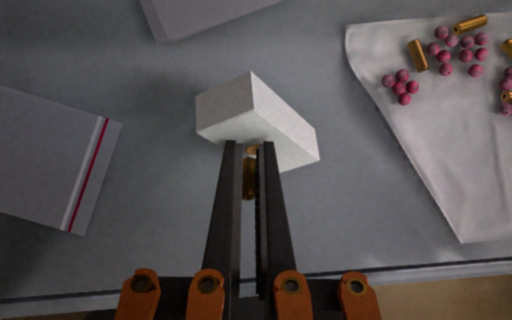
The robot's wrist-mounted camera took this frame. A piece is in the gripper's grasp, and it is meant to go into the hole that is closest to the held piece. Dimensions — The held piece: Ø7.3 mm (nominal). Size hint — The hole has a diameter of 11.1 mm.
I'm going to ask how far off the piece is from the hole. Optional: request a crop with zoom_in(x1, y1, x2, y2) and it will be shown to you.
zoom_in(190, 130, 290, 230)
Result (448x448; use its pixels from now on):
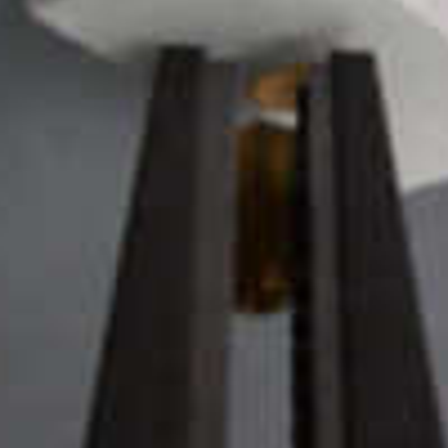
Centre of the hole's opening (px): (307, 87)
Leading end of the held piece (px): (266, 133)
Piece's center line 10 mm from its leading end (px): (261, 220)
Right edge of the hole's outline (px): (361, 83)
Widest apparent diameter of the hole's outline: 107 px
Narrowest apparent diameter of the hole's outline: 46 px
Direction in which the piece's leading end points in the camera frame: [0.05, -0.89, 0.44]
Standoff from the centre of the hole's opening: 0.0035 m
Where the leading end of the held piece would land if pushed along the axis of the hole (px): (264, 103)
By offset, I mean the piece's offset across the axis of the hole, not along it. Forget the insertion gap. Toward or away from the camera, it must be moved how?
Toward the camera
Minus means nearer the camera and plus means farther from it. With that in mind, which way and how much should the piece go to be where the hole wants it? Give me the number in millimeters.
-2.8 mm
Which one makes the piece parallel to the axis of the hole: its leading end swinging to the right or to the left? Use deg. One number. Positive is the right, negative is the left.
-8
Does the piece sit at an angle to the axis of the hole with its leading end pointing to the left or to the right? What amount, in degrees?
8° right
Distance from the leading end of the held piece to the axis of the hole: 0.0055 m
